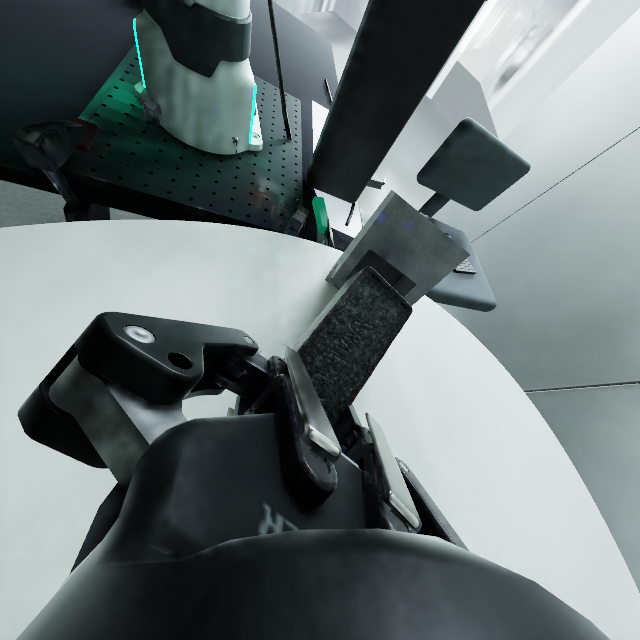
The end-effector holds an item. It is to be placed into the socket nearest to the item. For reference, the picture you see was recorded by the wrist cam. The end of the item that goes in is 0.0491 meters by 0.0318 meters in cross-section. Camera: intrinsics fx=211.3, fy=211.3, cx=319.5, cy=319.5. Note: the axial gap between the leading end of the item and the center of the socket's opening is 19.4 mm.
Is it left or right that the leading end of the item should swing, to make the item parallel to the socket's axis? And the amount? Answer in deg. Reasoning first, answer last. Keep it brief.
Leading end at (380, 291)
50 mm back along its center line: (344, 340)
If it were straight, that would be at (381, 327)
The difference has a component of 40.5 px left
At about 1.54 px/mm, that's 40.5 / 1.54 = 26.3 mm
Its tail end leans asin(26.3 / 50) = 32° that way, so its leading end points right
Answer: 32° left

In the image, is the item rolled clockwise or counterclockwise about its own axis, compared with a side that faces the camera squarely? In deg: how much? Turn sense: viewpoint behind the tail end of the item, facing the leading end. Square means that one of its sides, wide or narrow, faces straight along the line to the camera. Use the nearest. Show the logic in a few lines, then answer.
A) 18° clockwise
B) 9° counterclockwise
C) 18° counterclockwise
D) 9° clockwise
Across its leading end, its midline runs from (359, 271) to (400, 310)
Square to the camera, that would run from (356, 275) to (405, 308)
So it's rolled about 18° clockwise
Answer: A

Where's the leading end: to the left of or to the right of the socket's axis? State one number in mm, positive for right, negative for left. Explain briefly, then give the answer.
Leading end at (380, 291), socket at (380, 281)
Gap along the axis ≈ 19.4 mm
Pushed straight in, it lands at (380, 281)
Its miss has a component of 0.3 px right
Scale that way ≈ 1.21 px/mm
Offset = 0.3 / 1.21 = 0.2 mm
Answer: 0.2

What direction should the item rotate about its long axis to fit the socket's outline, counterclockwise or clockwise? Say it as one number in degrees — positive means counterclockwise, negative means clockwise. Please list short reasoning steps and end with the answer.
Across its leading end, its midline runs from (359, 271) to (400, 310)
Matched to the socket, that would run from (358, 272) to (402, 310)
So it's rolled about 5° clockwise
Answer: 5

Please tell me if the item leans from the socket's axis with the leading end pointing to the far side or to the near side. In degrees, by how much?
27° to the near side

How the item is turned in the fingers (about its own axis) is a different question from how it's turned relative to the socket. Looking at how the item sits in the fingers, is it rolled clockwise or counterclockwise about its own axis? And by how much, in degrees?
3° clockwise

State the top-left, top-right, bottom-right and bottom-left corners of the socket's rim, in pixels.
(369, 248), (417, 284), (389, 310), (345, 279)

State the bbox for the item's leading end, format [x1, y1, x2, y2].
[351, 264, 414, 313]

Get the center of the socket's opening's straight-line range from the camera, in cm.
19.2 cm

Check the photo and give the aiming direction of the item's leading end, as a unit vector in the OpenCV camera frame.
[0.61, -0.75, 0.27]

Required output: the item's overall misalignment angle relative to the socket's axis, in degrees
41
